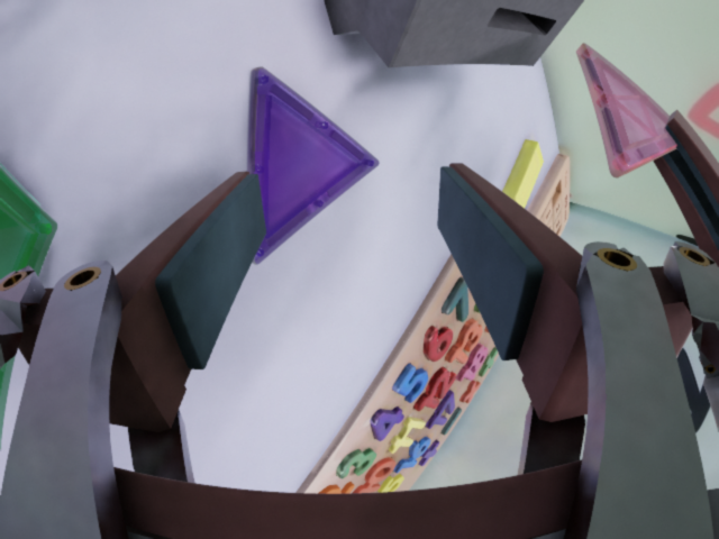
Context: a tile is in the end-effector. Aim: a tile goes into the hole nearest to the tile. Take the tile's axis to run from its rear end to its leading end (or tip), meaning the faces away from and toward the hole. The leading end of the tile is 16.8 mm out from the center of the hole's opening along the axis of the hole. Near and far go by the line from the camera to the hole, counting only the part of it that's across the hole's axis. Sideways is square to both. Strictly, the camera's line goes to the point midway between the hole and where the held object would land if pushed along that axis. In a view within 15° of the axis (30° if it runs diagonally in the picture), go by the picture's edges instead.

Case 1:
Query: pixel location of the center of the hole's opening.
[524, 22]
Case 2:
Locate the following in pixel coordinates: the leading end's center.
[579, 47]
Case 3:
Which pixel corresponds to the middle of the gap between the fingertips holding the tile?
[665, 132]
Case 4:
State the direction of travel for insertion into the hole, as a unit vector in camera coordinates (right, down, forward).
[-0.44, -0.87, 0.21]
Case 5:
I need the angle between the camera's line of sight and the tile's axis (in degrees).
68°
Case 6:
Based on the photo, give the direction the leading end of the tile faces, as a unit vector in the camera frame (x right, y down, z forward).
[-0.45, -0.87, 0.22]
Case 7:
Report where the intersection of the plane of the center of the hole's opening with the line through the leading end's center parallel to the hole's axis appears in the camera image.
[553, 20]
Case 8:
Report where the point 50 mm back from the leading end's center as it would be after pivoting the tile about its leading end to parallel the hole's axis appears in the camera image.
[659, 148]
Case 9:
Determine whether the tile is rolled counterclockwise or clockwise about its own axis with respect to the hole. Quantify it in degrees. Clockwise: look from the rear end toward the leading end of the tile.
clockwise, 1°
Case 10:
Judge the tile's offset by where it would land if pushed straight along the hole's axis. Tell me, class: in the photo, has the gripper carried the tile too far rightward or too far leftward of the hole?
It has carried it too far rightward.
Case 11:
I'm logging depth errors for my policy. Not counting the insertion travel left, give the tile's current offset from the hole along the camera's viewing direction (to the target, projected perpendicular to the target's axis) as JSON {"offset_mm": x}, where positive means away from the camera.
{"offset_mm": 14.8}
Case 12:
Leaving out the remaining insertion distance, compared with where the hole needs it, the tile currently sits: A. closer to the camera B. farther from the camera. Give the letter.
B
